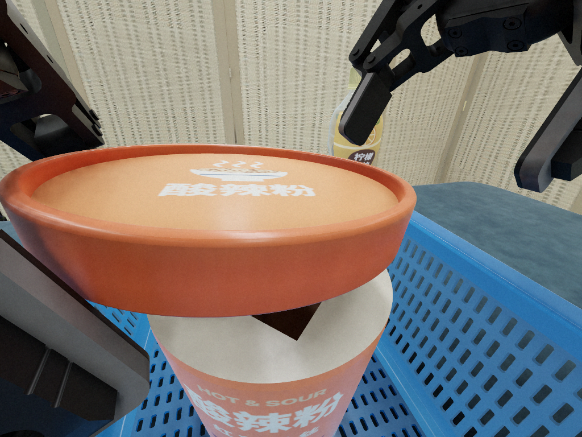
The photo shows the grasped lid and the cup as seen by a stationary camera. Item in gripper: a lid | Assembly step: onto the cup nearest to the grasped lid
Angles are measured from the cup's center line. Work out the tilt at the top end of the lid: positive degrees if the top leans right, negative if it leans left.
+4°
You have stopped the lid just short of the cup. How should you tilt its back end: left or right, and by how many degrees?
Left, 4°
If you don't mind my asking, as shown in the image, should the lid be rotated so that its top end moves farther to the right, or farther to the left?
Its top end should move 4° farther to the left.
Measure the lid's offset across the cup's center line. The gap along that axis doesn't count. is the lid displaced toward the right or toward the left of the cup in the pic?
toward the left
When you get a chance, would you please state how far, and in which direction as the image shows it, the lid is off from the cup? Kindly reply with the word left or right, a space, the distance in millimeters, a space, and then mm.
left 12.6 mm
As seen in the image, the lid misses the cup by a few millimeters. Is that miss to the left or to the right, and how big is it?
To the left, 12.6 mm
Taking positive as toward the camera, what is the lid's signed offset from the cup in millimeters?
+5.7 mm
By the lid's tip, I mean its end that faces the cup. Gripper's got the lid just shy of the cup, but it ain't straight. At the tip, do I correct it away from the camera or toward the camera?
Away
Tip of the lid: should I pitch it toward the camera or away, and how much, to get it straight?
Away, 4°
